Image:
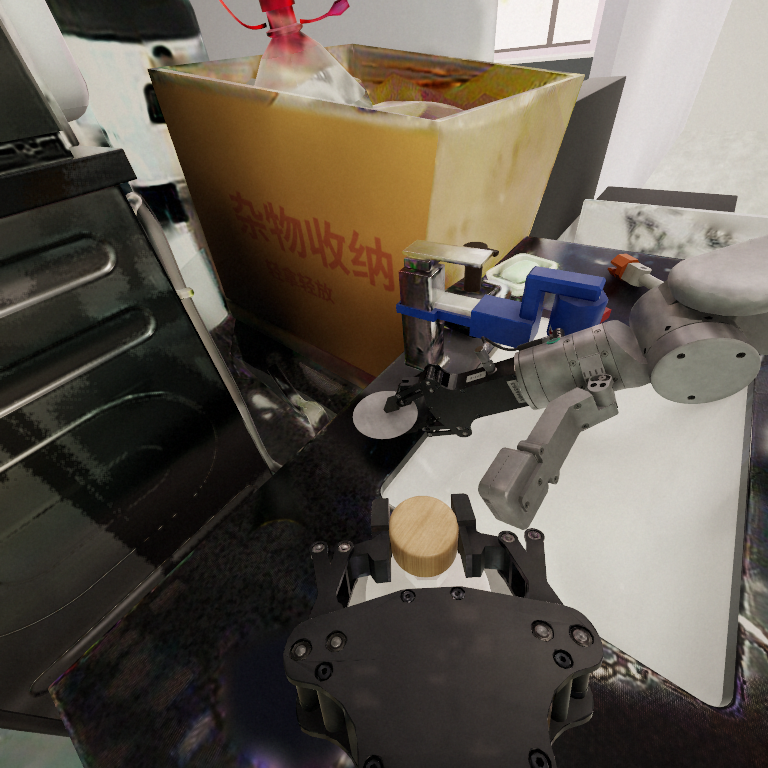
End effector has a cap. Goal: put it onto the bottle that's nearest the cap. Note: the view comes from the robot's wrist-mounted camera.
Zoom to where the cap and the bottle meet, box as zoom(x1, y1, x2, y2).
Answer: zoom(330, 490, 520, 680)
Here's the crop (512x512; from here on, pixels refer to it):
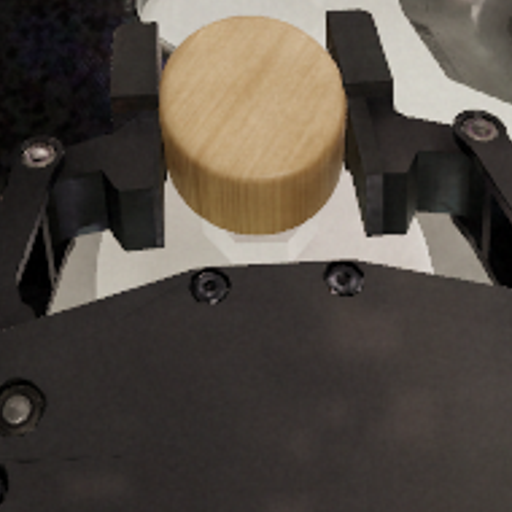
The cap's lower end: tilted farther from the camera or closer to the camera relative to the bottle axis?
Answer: closer
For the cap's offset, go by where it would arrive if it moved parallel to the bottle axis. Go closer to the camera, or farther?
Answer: Farther.
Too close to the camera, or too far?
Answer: Too close.
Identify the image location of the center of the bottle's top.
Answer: (257, 179)
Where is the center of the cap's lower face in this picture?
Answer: (252, 146)
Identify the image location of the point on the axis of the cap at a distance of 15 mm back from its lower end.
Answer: (251, 95)
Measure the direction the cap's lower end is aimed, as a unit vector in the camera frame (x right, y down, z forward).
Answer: [0.08, 0.80, 0.59]
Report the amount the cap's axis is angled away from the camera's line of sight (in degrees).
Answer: 30°
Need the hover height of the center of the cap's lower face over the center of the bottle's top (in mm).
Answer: 30 mm
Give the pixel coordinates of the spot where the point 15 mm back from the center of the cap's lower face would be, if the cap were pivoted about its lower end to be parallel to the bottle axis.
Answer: (250, 105)
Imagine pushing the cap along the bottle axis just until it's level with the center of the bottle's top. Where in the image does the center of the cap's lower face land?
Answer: (256, 217)
